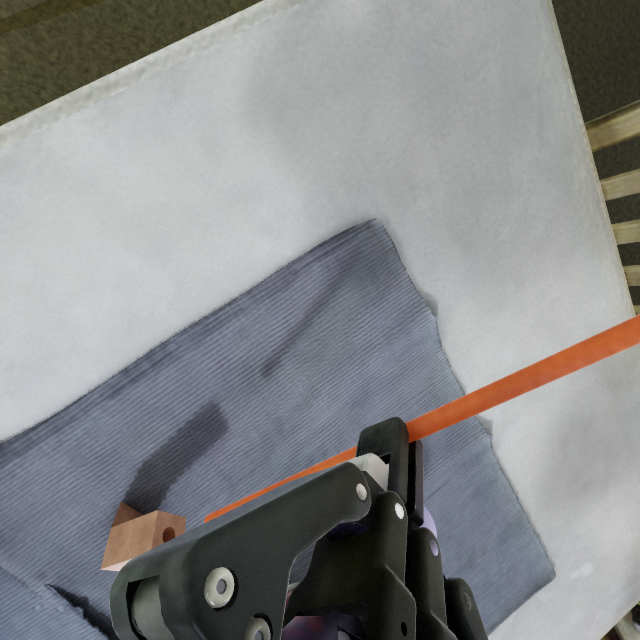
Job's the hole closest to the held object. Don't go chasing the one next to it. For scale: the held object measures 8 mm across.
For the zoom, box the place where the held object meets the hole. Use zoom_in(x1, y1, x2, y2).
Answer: zoom_in(130, 480, 230, 580)
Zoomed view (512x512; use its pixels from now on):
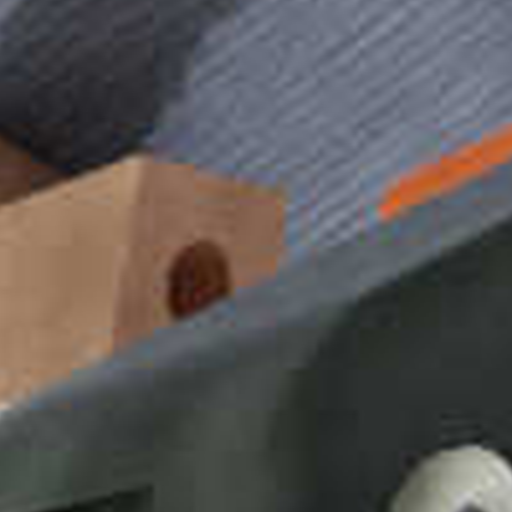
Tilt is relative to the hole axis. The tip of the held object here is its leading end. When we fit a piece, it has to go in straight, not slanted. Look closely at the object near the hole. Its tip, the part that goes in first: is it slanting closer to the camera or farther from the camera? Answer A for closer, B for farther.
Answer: B
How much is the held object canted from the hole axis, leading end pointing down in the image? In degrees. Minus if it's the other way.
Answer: 3
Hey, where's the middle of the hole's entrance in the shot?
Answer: [199, 286]
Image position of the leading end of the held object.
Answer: [407, 216]
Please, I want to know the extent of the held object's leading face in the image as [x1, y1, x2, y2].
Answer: [377, 175, 437, 257]
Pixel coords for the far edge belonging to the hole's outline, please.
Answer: [231, 275]
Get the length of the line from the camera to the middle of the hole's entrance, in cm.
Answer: 25.4 cm
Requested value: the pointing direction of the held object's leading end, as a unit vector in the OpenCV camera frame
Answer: [-0.77, 0.51, 0.39]
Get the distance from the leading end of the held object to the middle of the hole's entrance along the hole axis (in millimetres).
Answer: 30 mm
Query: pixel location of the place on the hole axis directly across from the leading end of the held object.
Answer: [407, 213]
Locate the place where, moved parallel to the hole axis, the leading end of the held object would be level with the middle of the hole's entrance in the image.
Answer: [200, 289]
